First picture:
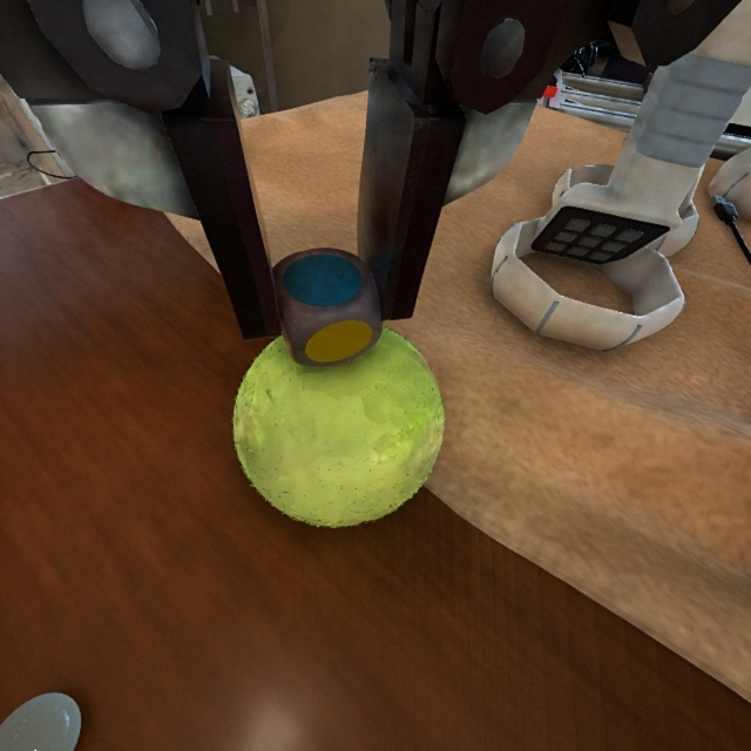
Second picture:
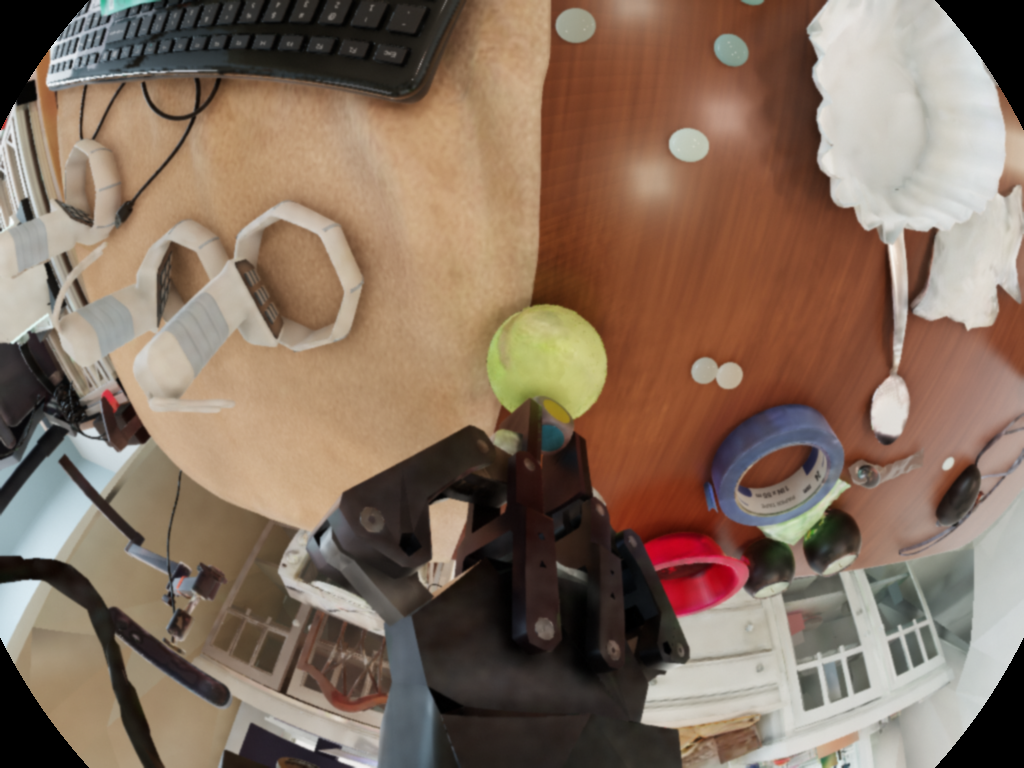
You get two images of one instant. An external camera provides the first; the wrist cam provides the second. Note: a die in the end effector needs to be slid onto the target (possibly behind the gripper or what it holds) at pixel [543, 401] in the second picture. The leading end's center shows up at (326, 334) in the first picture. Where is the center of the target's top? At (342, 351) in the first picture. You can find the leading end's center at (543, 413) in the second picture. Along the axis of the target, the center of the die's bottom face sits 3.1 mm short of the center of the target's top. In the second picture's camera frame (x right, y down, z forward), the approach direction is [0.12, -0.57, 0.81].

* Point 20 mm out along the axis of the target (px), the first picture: (342, 285)
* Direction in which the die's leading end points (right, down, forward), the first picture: [-0.10, 0.49, 0.86]
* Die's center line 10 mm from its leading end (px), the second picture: (543, 426)
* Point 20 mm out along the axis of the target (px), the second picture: (540, 430)
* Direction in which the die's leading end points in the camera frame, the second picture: [0.02, -0.50, 0.87]
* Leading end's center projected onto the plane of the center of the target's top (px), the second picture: (543, 409)
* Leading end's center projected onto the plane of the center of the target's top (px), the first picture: (326, 343)
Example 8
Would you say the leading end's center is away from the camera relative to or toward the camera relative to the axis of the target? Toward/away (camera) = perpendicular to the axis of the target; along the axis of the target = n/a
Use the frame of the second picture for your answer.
Away
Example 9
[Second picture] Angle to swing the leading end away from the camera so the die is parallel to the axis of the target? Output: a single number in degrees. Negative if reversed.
-6
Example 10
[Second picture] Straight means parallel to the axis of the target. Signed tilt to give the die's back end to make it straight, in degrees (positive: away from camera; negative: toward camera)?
+6°
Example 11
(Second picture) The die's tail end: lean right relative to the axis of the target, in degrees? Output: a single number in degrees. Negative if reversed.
5
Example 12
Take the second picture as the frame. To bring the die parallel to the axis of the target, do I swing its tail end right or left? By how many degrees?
Left, 5°
